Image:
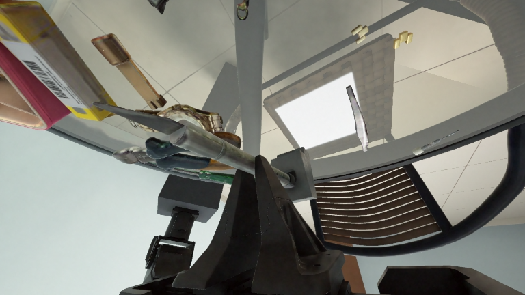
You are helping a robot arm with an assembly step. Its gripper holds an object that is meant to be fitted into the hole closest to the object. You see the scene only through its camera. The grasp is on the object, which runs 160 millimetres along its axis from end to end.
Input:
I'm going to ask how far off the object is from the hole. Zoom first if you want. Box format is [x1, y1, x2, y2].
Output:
[260, 150, 360, 250]
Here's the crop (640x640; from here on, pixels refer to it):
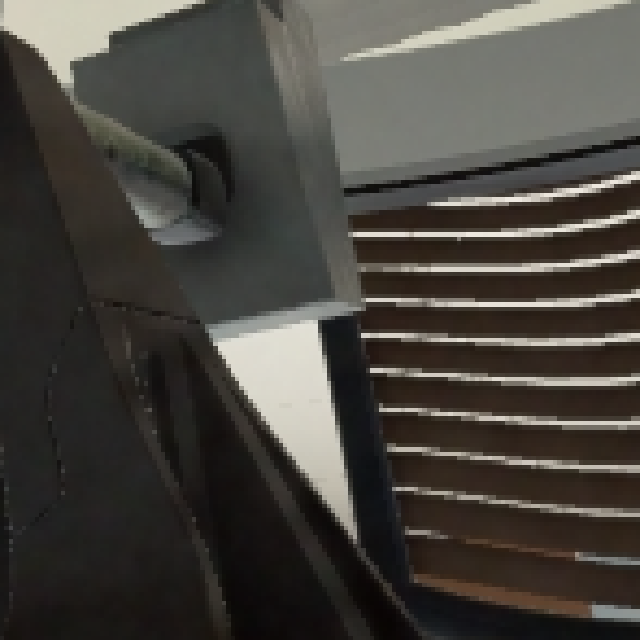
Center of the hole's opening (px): [184, 171]
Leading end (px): [188, 203]
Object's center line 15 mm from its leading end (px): [153, 187]
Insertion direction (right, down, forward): [0.52, 0.33, 0.79]
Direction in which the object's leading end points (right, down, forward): [0.52, 0.34, 0.78]
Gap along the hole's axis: 2.4 mm
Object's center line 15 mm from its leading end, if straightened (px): [153, 189]
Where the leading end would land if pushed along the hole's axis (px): [193, 206]
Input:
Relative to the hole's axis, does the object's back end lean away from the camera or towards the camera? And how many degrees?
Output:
1° away
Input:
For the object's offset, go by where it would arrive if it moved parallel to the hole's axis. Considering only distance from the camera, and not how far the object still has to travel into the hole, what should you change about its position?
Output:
Move it farther from the camera
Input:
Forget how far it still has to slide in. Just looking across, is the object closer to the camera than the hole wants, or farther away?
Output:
closer
